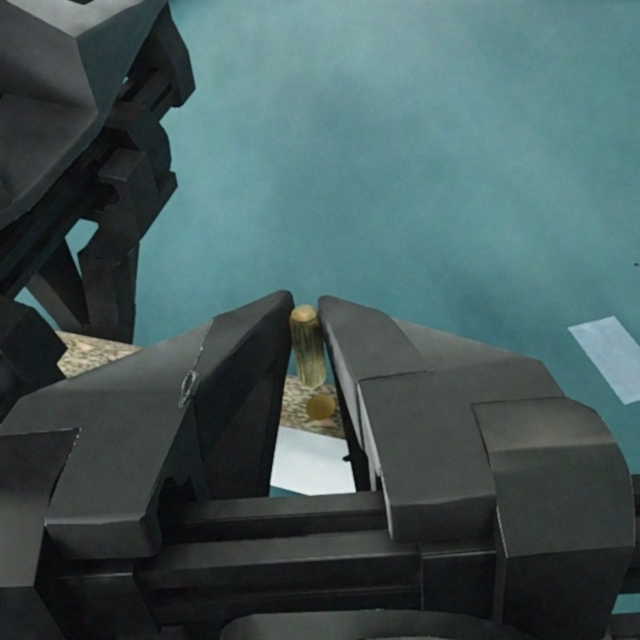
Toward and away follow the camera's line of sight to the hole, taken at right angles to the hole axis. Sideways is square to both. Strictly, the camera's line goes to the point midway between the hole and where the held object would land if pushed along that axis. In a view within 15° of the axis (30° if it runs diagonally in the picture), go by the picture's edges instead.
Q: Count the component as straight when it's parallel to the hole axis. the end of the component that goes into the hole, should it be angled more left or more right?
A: right

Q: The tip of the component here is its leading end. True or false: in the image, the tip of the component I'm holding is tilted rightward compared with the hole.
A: False

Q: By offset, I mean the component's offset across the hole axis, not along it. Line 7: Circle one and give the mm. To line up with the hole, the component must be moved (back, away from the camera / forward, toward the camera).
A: Forward, toward the camera, 6 mm

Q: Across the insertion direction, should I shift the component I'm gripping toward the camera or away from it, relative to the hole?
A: I should shift it toward the camera.

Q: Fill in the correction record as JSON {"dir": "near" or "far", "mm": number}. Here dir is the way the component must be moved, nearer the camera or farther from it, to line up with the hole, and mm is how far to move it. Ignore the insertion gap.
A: {"dir": "near", "mm": 6}

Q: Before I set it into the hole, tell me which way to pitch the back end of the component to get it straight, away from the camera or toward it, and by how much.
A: Toward the camera by 5.6°

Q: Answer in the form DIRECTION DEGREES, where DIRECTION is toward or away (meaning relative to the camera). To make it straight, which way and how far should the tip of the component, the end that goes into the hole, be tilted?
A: away 5.6

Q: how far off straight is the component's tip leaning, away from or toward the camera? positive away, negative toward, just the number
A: -5.6°
